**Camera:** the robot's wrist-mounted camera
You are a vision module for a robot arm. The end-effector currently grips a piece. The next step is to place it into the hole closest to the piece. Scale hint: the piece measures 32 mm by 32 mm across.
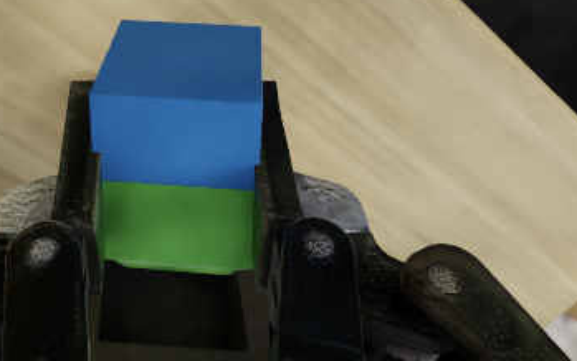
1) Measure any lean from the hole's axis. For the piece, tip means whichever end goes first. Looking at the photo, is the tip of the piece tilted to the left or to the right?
To the right.
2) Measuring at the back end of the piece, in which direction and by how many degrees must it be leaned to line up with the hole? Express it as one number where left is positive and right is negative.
-8°
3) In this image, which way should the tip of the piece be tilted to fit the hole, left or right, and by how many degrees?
Left, 8 degrees
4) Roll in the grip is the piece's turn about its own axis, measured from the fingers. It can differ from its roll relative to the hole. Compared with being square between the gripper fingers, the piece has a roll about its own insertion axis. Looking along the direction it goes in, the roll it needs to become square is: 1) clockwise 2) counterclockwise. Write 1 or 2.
2
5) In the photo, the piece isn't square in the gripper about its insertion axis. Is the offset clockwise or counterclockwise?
Clockwise
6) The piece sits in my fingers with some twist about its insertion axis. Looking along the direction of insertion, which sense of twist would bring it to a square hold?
Counterclockwise
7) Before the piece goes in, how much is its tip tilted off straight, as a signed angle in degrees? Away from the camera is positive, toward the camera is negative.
+2°
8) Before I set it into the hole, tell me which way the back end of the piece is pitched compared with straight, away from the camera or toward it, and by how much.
Toward the camera by 2°
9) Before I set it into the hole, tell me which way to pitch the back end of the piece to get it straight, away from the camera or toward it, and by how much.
Away from the camera by 2°
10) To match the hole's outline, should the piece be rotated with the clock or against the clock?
against
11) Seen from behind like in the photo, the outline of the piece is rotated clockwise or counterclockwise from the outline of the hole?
clockwise
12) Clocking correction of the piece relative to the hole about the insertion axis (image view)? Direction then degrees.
CCW 8 deg
